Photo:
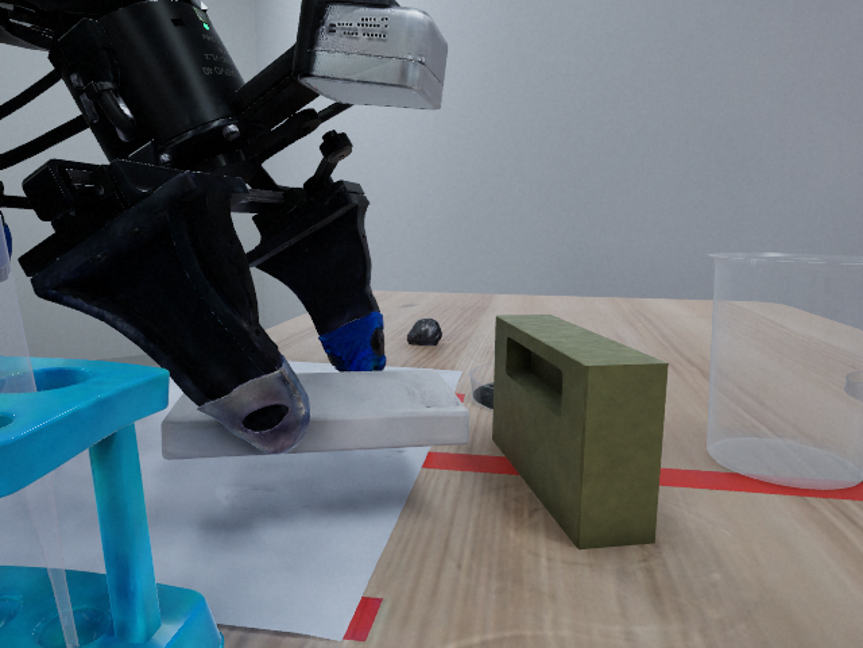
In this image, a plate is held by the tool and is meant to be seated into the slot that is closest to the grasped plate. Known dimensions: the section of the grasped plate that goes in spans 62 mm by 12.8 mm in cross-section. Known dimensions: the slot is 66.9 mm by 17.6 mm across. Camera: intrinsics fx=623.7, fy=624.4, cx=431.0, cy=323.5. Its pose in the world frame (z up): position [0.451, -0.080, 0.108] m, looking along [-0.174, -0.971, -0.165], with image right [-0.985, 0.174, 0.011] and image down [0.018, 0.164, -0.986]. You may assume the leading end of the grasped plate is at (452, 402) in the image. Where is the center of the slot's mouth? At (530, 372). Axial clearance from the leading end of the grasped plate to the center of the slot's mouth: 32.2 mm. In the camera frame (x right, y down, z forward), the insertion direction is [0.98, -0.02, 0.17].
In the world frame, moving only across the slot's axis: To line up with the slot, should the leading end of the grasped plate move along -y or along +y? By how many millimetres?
-y, 1 mm

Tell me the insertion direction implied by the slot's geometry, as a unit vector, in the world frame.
[-1.00, 0.00, 0.00]

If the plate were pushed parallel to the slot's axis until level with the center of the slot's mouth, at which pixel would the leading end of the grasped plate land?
(530, 399)

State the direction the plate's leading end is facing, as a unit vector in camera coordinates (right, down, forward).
[0.98, -0.01, 0.18]

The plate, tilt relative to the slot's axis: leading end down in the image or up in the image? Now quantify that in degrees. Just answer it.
0 degrees

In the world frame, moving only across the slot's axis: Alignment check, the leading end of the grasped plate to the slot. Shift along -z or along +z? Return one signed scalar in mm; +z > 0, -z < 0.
11

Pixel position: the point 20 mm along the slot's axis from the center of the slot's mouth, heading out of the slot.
(482, 373)

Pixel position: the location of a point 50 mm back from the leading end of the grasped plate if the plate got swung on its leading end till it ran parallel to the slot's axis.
(324, 407)

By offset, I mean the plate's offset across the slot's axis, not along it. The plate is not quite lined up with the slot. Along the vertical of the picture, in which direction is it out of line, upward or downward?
Downward

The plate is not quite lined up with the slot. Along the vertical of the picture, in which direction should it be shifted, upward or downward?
Upward

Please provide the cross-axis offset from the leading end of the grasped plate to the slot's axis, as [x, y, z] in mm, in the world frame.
[0.0, -1.5, 10.9]

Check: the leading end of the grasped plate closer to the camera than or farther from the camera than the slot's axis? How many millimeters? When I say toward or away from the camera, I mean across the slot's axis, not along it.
farther, 2 mm

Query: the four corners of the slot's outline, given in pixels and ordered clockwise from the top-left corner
(507, 335), (563, 370), (560, 419), (505, 373)

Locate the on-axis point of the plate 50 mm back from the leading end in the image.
(324, 407)

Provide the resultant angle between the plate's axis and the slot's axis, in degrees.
0 degrees
